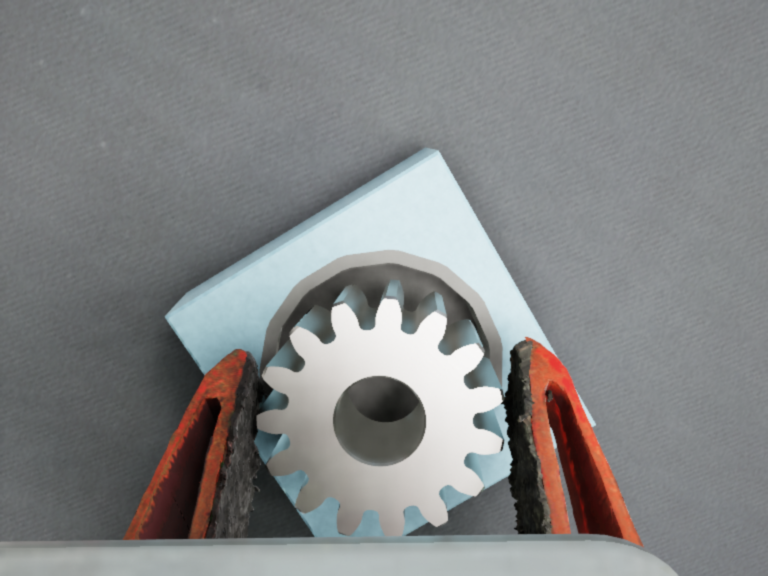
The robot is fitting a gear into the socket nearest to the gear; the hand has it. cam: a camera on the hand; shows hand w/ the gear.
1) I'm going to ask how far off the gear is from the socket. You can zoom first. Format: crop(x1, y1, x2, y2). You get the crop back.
crop(190, 156, 610, 576)
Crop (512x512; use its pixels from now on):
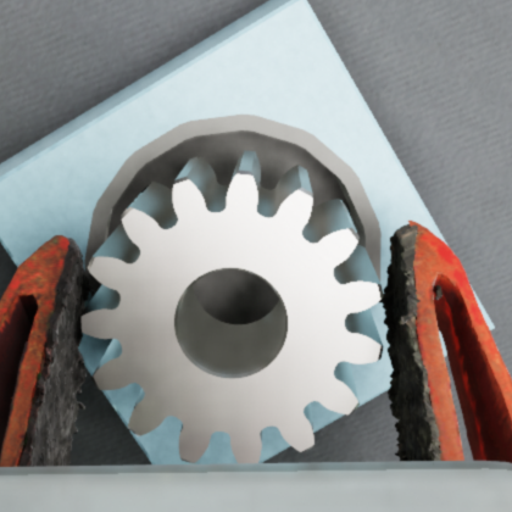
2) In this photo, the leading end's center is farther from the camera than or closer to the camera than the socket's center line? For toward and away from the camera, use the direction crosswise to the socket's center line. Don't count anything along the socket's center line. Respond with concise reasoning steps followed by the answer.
Leading end at (238, 279), socket at (234, 261)
Gap along the axis ≈ 6.5 mm
Pushed straight in, it lands at (235, 267)
Its miss has a component of 5.5 px farther from the camera
Scale that way ≈ 5.64 px/mm
Offset = 5.5 / 5.64 = 1.0 mm
Answer: Farther
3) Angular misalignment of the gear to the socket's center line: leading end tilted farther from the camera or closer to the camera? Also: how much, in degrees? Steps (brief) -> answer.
If it were straight, the gear would be seen about 19° from end-on
It's seen about 14° from end-on
Its back end leans 19 - 14 = 5° closer to the camera, so its leading end points farther from the camera
Answer: Farther, 5 degrees
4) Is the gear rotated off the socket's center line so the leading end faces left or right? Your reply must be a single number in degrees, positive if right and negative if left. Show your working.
Leading end at (238, 279)
20 mm back along its center line: (232, 313)
If it were straight, that would be at (245, 323)
The difference has a component of 11.2 px left
At about 6.99 px/mm, that's 11.2 / 6.99 = 1.6 mm
Its back end leans asin(1.6 / 20) = 5° that way, so its leading end points right
Answer: 5
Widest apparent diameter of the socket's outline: 264 px
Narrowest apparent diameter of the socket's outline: 253 px
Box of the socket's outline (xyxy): [102, 132, 365, 385]
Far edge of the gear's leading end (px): (259, 403)
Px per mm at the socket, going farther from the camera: 5.6
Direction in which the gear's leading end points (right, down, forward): [0.04, -0.12, 0.99]
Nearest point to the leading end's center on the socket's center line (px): (237, 273)
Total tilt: 7 degrees
